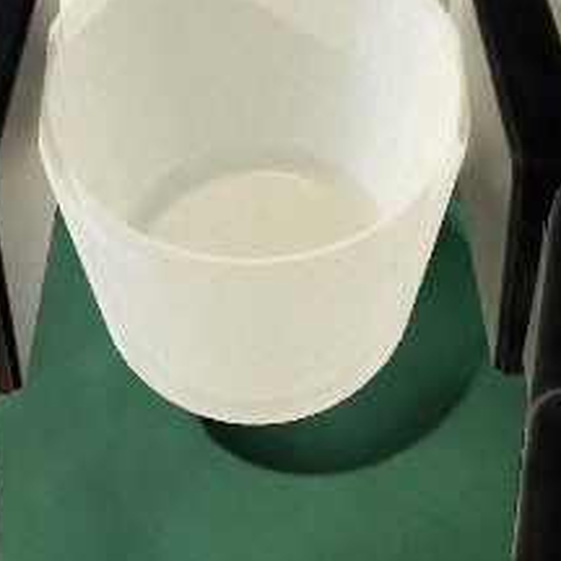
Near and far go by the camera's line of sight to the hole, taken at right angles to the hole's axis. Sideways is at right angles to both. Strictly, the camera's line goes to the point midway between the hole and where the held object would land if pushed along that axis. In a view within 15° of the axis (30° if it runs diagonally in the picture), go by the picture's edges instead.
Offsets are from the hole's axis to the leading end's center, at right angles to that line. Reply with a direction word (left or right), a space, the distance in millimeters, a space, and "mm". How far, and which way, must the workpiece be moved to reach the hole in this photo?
right 5.4 mm

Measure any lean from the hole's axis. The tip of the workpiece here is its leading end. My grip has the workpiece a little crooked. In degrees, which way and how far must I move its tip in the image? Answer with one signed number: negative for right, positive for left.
-14°

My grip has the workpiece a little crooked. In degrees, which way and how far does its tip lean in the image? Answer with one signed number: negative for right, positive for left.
14°
